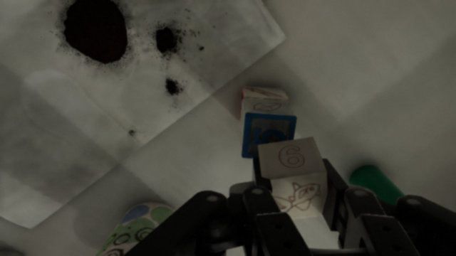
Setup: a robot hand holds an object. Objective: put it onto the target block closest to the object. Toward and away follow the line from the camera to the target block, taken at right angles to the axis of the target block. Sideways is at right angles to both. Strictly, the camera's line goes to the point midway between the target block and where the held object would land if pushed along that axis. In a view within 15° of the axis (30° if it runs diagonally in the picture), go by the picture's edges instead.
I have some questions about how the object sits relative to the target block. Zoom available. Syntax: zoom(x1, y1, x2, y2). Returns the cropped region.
zoom(200, 96, 360, 256)
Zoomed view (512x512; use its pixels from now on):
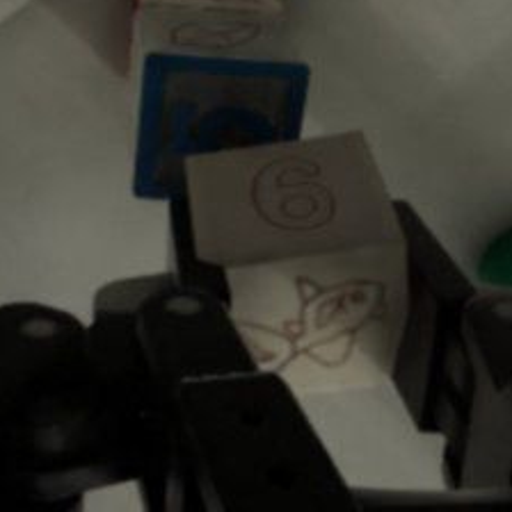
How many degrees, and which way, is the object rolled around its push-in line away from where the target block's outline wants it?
15° counterclockwise.
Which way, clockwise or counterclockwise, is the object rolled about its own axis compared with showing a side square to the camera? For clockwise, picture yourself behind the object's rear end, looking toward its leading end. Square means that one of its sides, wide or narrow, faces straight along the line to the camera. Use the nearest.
clockwise
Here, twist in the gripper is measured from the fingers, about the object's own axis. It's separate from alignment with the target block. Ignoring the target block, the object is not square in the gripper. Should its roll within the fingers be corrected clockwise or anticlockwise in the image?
Clockwise
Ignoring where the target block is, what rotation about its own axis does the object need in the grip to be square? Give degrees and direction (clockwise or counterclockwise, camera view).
12° clockwise
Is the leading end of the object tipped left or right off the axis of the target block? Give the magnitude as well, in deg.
right, 4 degrees
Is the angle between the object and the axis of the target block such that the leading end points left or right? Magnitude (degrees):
right, 4 degrees
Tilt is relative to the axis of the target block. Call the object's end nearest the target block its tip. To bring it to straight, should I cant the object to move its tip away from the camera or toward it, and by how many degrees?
Tip away from the camera, 8°
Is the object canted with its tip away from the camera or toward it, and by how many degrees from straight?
Tip toward the camera, 8°
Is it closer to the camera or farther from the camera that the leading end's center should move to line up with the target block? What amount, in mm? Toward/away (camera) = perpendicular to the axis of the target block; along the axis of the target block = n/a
closer, 13.2 mm
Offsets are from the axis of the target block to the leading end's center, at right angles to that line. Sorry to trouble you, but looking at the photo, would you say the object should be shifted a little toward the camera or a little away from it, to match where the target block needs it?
toward
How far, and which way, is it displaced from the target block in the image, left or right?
5.8 mm right
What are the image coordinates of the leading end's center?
(279, 208)
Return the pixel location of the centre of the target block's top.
(219, 133)
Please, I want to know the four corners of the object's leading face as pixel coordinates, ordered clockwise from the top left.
(183, 154), (360, 127), (368, 259), (205, 282)
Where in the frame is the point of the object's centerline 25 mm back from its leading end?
(304, 307)
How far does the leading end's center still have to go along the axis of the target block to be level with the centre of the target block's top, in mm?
9.5 mm
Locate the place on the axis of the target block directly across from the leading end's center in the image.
(225, 156)
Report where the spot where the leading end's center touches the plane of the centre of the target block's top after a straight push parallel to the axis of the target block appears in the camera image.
(269, 184)
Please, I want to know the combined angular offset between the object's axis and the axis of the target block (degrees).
9 degrees
